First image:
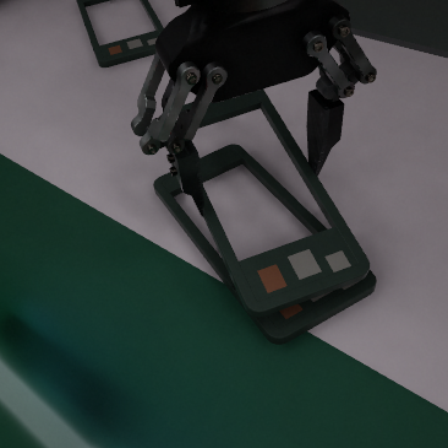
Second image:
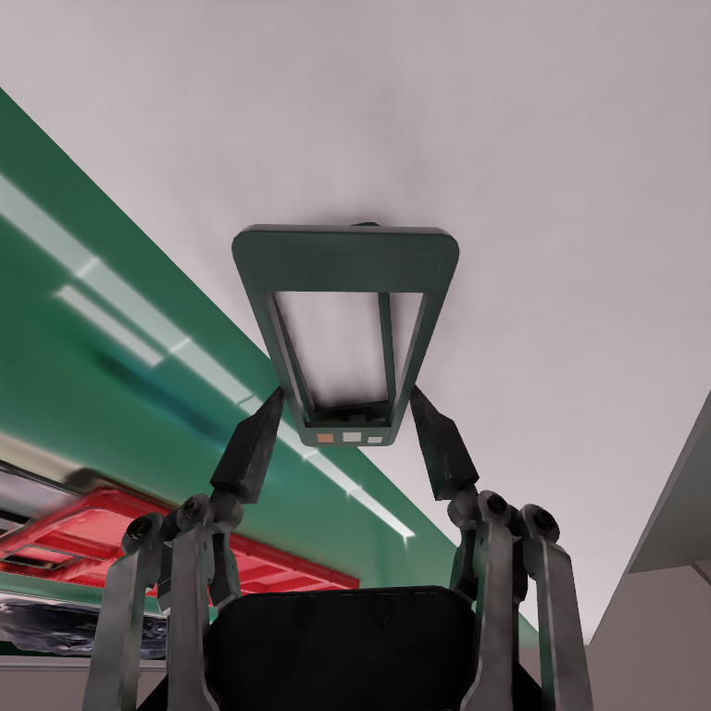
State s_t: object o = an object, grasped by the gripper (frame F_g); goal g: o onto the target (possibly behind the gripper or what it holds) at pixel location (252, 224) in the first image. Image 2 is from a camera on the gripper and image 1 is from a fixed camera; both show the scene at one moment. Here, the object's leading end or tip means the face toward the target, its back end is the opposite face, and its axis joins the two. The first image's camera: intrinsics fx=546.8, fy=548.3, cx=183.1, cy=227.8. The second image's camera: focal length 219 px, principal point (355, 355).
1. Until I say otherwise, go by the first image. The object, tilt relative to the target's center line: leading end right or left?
Left
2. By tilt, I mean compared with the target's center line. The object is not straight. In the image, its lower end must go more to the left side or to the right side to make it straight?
right
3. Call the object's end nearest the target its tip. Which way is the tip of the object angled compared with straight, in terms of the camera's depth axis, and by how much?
Away from the camera, 11°
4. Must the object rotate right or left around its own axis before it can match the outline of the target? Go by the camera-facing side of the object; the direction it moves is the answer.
Right
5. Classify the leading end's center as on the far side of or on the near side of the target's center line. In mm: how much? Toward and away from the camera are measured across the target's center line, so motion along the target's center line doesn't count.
7.6 mm to the far side
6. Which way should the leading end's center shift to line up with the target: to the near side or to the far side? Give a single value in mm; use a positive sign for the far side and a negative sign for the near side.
-7.6
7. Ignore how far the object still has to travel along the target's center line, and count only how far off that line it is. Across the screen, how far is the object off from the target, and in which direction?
3.1 mm to the right
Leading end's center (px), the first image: (254, 189)
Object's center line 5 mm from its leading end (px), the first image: (255, 184)
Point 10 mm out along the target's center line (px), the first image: (251, 214)
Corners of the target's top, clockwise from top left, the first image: (148, 180), (236, 140), (384, 280), (274, 343)
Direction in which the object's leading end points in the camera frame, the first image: [0.08, 0.52, 0.85]
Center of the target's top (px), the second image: (340, 363)
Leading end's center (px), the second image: (348, 379)
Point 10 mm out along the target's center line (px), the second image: (339, 371)
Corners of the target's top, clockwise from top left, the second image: (235, 244), (385, 217), (399, 430), (316, 439)
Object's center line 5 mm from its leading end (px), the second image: (348, 386)
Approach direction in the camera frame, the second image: [-0.02, -0.56, 0.83]
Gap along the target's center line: 25.5 mm
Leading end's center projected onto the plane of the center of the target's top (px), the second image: (348, 356)
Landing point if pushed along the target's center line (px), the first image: (256, 216)
